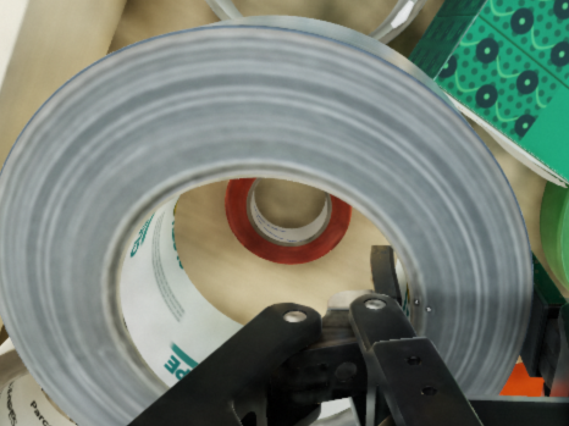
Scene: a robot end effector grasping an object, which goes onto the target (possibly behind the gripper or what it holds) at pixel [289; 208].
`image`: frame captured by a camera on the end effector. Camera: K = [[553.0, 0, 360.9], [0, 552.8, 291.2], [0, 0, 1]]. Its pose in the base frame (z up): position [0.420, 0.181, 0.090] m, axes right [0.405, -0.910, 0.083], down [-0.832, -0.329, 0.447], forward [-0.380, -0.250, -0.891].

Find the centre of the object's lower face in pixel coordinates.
[287, 242]
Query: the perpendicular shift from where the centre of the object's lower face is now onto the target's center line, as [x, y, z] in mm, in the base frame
[-3.9, -0.3, 0.0]
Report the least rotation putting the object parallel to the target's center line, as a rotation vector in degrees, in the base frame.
[3, 4, 0]
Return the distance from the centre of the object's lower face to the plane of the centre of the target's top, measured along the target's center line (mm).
49 mm
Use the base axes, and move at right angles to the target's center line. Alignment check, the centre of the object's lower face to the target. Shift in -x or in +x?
-x
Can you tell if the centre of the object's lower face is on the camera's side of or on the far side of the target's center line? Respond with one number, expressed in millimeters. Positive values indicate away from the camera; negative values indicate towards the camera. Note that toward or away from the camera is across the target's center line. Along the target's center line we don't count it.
-4
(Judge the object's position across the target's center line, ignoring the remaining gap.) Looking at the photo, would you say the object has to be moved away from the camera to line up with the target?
Yes
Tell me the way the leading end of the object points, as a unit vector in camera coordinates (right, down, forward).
[0.00, -0.48, 0.88]
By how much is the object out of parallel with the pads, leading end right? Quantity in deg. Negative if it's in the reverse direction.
0
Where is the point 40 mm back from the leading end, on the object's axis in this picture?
[270, 301]
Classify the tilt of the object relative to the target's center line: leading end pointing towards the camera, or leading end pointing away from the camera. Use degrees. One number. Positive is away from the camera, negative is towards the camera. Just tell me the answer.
-3
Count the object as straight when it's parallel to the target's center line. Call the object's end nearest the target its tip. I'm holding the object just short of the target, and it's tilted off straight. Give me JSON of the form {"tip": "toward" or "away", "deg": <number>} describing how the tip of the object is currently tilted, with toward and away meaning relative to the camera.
{"tip": "toward", "deg": 3}
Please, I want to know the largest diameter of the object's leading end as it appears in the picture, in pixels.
422 px
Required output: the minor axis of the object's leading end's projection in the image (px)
380 px
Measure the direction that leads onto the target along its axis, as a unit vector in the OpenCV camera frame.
[-0.08, -0.45, 0.89]
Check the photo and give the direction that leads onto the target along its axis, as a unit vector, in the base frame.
[0.00, 0.00, -1.00]
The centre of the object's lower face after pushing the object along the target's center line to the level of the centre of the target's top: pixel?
[291, 199]
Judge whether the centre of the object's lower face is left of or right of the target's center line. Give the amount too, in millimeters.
right, 1 mm
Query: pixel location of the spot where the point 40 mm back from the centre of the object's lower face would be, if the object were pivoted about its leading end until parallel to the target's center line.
[282, 296]
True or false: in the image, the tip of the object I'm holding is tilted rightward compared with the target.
True
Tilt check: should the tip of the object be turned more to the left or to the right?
left
